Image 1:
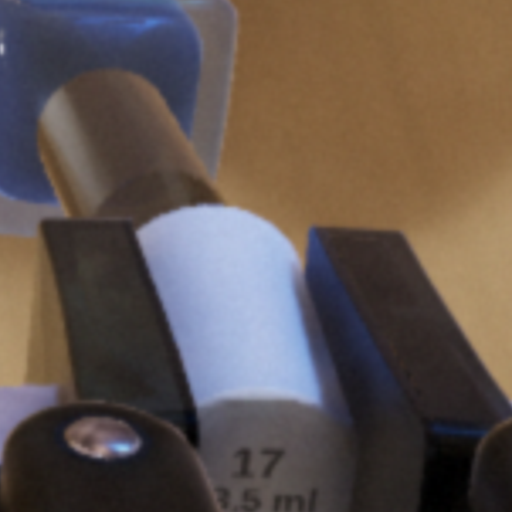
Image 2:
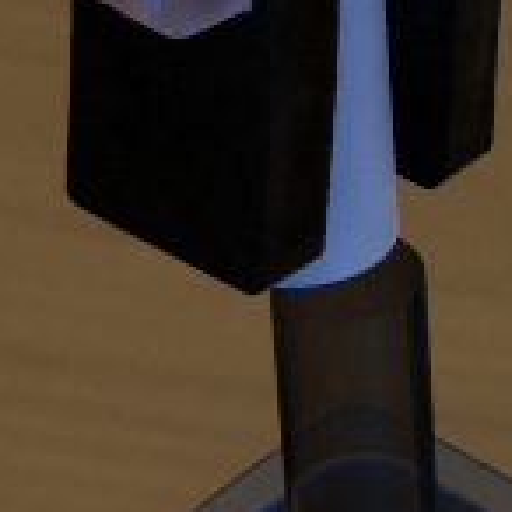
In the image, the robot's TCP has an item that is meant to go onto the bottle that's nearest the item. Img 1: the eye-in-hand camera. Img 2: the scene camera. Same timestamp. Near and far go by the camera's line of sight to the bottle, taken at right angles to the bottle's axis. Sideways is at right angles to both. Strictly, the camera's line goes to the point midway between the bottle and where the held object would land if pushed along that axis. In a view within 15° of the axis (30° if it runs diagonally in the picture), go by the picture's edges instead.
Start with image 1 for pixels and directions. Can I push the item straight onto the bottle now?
No. Tilt the item's back end 7 degrees right, pivoting on its leading end. Shift the item 1.1 mm left and 3.9 mm towards the camera. Then slide it straight on.
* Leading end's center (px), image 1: (202, 292)
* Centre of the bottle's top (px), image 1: (160, 240)
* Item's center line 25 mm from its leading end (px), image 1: (249, 465)
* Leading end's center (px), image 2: (295, 235)
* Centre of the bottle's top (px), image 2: (346, 274)
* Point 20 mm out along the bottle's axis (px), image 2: (333, 80)
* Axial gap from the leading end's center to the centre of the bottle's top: 4.6 mm
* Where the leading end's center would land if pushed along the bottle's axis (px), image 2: (298, 279)
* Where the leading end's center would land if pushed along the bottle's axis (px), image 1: (189, 269)
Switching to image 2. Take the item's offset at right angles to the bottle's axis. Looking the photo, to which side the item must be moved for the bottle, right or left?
Right
